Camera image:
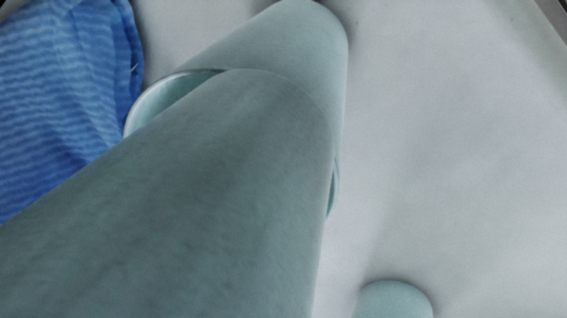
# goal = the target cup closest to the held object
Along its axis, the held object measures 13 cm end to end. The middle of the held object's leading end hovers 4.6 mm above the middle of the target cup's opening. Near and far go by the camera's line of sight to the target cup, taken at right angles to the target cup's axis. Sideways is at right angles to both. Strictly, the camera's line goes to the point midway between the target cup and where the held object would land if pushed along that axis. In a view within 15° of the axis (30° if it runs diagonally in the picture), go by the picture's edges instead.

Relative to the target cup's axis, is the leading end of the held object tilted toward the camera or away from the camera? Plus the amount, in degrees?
Toward, 1°
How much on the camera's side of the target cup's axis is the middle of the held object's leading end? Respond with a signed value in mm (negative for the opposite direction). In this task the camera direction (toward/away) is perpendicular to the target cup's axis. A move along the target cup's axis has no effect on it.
25.8
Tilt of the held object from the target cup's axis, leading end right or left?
Right
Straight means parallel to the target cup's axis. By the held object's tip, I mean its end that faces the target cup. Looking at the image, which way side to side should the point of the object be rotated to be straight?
Left
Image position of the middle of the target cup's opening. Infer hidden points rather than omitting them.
(227, 172)
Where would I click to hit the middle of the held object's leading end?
(259, 137)
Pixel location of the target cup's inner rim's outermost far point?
(191, 237)
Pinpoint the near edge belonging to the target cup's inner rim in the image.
(272, 90)
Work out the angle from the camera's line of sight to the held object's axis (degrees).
37°
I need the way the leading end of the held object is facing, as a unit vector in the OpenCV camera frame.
[0.28, -0.54, 0.79]
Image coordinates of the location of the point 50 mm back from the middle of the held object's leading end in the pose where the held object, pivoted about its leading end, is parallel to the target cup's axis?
(211, 226)
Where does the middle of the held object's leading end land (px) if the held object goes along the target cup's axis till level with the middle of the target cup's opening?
(263, 131)
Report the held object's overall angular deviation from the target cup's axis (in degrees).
2°
